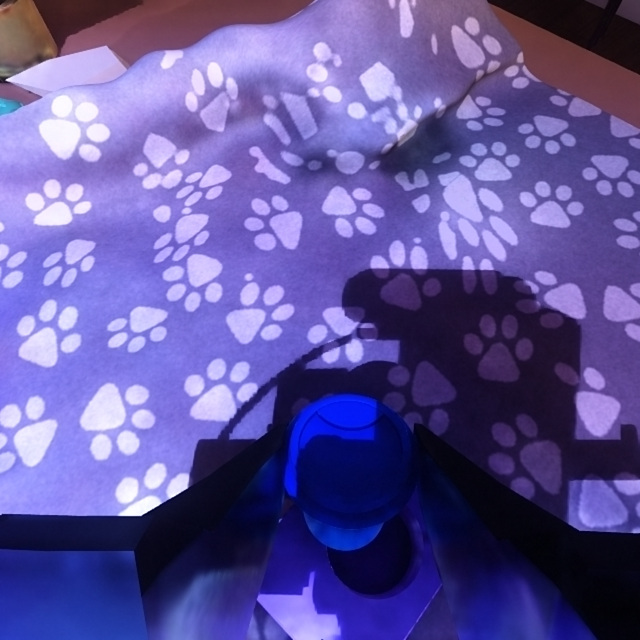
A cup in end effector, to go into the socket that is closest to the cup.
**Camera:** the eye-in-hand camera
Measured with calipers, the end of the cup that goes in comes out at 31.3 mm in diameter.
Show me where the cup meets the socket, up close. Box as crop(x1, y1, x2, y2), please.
crop(190, 360, 460, 630)
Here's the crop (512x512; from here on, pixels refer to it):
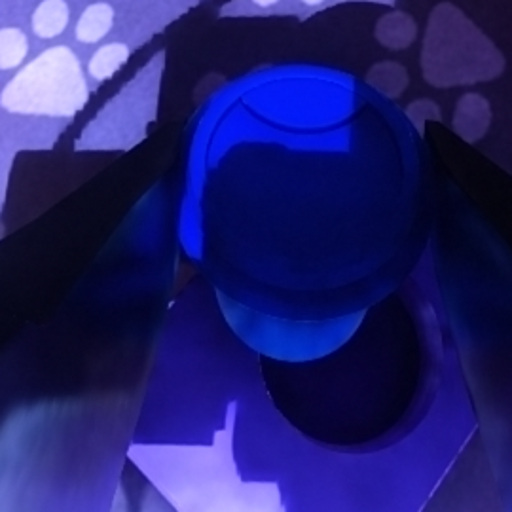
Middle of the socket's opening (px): (349, 345)
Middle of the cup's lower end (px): (292, 282)
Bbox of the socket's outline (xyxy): [258, 249, 443, 453]
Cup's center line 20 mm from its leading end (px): (296, 234)
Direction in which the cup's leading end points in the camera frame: [0.00, 0.68, 0.73]

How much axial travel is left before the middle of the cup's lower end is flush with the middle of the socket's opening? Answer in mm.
Can't tell exactly from nearly end-on: probably 0 to 9 mm. A look from the side would help.
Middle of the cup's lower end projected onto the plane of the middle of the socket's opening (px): (291, 285)

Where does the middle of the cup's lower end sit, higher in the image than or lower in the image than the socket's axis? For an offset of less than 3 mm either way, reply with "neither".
Higher

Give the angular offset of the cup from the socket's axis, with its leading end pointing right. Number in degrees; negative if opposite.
-1

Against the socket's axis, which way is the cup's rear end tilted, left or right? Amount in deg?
1 degree right

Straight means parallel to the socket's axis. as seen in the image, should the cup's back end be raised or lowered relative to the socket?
it should be lowered.

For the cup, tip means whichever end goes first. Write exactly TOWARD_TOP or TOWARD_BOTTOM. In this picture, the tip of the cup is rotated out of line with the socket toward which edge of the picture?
TOWARD_BOTTOM
